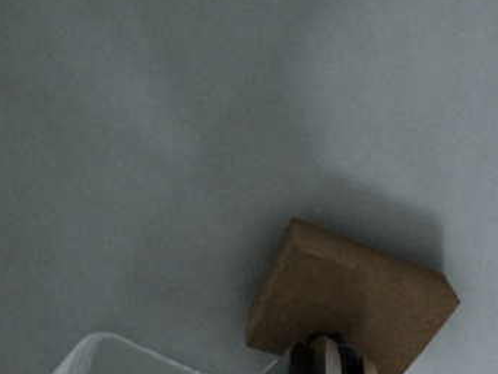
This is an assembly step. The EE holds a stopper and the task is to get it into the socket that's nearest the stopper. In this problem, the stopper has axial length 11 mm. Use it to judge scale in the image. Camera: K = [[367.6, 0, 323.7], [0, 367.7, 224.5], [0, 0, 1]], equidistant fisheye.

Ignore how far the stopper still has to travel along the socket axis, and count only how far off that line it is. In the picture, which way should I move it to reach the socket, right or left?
left
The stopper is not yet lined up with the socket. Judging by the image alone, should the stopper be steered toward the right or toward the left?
Toward the left
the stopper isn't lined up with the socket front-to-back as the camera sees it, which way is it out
forward, toward the camera
